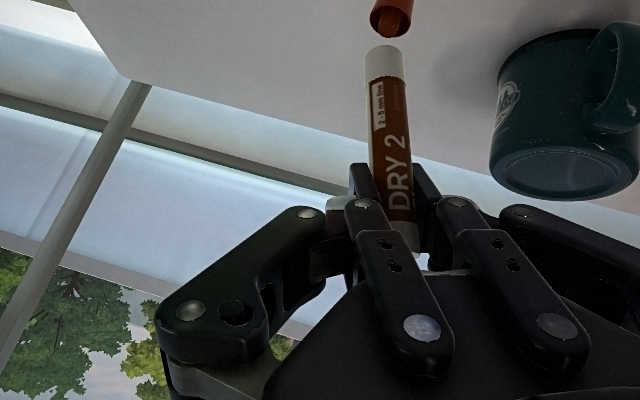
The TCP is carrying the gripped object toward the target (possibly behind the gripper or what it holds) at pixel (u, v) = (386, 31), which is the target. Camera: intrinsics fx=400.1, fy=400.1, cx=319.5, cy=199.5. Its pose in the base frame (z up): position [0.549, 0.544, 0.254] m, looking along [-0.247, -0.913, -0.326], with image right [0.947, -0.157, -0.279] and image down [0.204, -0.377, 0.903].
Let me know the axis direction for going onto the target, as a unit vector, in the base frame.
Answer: [0.00, 0.00, -1.00]
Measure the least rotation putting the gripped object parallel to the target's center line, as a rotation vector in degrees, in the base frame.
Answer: [0, -16, 0]
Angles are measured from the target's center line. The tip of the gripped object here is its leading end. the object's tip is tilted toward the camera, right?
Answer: no
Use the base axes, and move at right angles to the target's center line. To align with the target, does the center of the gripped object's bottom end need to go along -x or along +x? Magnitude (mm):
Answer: -x, 1 mm
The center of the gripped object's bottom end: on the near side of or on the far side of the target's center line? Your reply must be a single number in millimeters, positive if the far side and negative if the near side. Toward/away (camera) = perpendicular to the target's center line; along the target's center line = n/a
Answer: +5
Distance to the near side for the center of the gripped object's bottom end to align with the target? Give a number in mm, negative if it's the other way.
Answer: +5
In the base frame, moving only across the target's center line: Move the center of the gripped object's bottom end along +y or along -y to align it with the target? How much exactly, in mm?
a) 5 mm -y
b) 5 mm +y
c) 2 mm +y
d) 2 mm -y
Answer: b
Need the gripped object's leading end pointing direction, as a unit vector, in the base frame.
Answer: [-0.28, 0.01, -0.96]
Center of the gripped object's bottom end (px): [383, 58]
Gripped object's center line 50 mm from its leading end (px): [390, 157]
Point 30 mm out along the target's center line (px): [370, 85]
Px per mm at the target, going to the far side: 1.7
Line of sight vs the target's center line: 47°
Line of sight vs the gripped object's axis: 49°
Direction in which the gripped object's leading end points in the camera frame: [0.00, -0.93, 0.38]
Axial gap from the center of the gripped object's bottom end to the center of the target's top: 10 mm
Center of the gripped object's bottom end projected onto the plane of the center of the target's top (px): [388, 40]
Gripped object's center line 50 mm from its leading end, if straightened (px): [355, 155]
